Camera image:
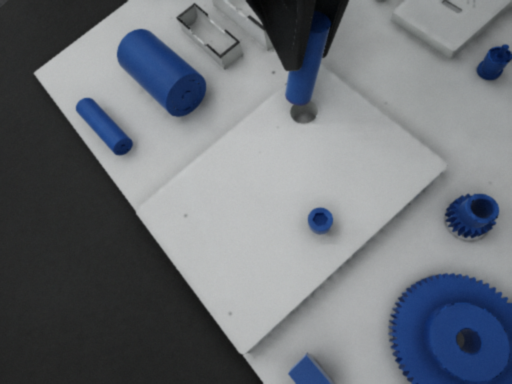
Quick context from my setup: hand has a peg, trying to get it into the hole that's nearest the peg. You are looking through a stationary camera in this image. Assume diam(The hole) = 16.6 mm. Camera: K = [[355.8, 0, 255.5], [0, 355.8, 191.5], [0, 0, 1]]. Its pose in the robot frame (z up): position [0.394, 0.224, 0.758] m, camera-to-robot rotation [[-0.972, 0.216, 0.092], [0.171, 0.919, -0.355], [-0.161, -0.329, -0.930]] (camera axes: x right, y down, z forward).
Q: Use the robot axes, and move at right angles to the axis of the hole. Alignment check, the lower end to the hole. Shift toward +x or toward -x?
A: -x
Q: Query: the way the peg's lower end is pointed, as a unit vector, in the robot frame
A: [0.23, 0.11, -0.97]
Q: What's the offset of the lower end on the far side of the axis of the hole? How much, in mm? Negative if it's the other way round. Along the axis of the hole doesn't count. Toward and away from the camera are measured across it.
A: 4
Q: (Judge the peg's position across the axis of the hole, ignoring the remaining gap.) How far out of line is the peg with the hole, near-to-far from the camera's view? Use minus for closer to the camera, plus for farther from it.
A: +4 mm
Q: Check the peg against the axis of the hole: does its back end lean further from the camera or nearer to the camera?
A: further
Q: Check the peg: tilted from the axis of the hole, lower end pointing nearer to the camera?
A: yes
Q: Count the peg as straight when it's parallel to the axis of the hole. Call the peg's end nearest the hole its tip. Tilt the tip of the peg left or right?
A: Right
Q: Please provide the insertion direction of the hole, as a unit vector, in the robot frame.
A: [0.00, 0.00, -1.00]
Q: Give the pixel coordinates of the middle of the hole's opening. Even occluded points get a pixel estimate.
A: (303, 111)
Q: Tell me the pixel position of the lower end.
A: (298, 95)
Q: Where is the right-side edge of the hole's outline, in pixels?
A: (317, 109)
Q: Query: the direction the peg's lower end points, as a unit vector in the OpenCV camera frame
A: [-0.04, 0.47, 0.88]
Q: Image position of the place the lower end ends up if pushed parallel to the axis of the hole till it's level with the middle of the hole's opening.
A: (299, 106)
